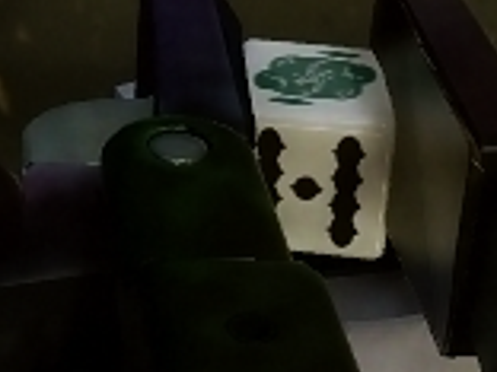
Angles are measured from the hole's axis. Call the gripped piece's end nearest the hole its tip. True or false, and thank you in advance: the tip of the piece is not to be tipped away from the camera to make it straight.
True
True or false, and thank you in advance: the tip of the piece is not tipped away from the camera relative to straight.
False
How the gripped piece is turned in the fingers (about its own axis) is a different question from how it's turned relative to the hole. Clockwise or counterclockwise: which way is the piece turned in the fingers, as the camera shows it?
clockwise
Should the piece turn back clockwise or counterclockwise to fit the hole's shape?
counterclockwise
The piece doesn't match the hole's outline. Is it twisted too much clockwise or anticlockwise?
clockwise
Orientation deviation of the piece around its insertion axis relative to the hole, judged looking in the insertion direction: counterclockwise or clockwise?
clockwise
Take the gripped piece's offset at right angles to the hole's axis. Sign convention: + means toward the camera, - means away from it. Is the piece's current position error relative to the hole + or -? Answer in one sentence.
The error is +.
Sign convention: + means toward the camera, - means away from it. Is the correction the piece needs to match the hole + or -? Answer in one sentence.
The correction is -.
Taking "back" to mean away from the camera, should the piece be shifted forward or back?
back
